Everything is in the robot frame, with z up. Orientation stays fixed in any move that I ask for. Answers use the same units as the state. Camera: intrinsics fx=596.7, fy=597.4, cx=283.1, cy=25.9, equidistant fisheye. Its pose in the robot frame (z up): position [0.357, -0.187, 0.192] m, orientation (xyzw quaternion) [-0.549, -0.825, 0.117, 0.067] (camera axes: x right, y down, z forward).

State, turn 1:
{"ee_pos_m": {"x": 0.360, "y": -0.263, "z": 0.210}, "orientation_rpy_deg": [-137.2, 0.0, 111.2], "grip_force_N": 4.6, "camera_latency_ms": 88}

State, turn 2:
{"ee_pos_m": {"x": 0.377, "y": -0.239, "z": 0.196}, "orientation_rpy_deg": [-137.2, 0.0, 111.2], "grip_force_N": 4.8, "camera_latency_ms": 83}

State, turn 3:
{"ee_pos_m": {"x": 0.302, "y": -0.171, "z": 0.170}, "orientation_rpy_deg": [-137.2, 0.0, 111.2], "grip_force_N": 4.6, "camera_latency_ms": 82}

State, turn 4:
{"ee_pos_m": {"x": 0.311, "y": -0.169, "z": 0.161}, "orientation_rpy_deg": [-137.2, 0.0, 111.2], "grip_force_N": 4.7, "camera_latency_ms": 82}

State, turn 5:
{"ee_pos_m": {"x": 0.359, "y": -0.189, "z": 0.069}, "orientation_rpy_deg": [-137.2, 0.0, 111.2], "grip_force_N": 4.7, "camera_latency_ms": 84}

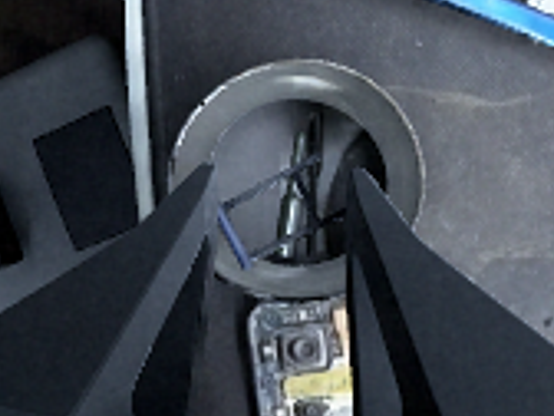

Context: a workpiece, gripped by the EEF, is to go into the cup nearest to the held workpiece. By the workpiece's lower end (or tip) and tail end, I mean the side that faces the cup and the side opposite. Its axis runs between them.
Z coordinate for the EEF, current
0.069
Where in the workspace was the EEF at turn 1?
{"x": 0.360, "y": -0.263, "z": 0.210}
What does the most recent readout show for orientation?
[-137.2, 0.0, 111.2]
